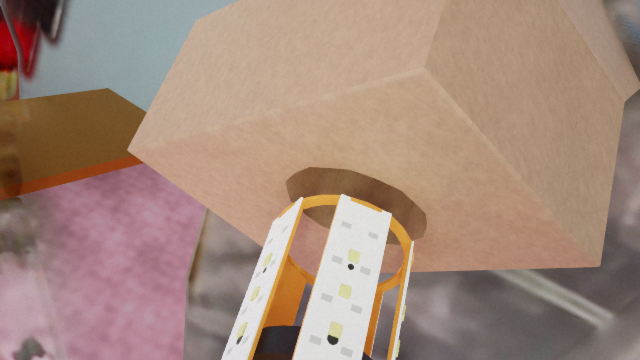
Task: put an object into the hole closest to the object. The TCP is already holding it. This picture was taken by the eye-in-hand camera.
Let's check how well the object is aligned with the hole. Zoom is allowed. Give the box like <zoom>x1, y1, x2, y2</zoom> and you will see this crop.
<zoom>190, 20, 530, 360</zoom>
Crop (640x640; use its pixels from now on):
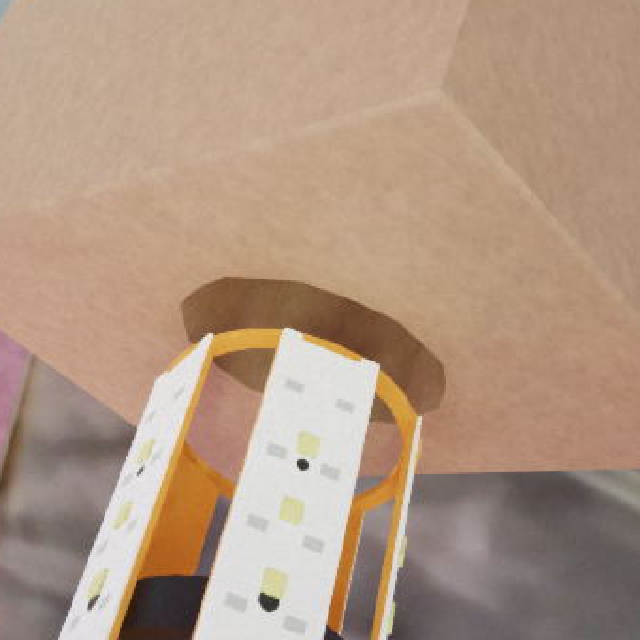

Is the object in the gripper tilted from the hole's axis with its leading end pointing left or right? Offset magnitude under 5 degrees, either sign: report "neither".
neither

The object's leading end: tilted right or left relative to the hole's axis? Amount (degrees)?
Left, 2.9 degrees

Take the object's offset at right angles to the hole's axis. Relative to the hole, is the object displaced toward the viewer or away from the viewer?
Toward the viewer

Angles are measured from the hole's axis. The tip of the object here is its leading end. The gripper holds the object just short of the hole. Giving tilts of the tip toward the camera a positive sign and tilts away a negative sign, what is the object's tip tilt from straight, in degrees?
-18.5°

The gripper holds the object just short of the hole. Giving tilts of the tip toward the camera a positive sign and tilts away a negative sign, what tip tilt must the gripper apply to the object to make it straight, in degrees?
+18.5°

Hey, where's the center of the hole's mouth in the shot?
(311, 354)

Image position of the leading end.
(287, 426)

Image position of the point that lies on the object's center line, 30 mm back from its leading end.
(241, 596)

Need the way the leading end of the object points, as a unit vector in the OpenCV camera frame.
[0.22, -0.67, 0.71]

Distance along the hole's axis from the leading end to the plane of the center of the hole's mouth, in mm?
13.0 mm

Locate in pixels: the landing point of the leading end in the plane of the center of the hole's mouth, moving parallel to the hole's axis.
(313, 350)
